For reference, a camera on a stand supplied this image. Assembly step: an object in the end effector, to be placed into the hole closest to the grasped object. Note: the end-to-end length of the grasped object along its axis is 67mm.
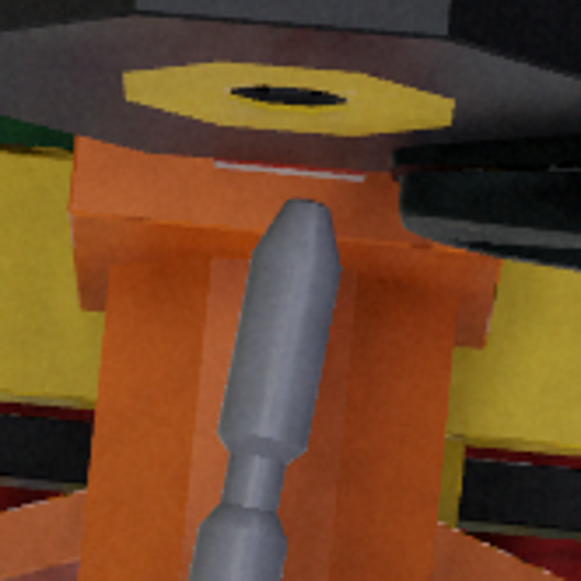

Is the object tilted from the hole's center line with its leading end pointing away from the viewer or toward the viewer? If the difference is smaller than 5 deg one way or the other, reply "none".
none
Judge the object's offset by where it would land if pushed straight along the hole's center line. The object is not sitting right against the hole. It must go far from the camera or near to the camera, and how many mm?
Far from the camera, by 7.0 mm.
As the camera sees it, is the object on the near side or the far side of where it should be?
the near side
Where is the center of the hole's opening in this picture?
[289, 98]
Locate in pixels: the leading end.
[308, 201]
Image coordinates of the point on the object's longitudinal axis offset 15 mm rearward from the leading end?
[264, 424]
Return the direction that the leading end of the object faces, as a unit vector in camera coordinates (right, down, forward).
[0.18, -0.97, 0.14]
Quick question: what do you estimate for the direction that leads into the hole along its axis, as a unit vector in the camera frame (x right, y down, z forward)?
[0.07, -0.99, 0.16]
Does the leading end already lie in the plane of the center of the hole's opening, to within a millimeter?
No
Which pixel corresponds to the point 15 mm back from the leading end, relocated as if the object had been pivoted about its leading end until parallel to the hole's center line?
[291, 426]
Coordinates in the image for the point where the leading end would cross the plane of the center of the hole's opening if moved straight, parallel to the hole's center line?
[317, 79]
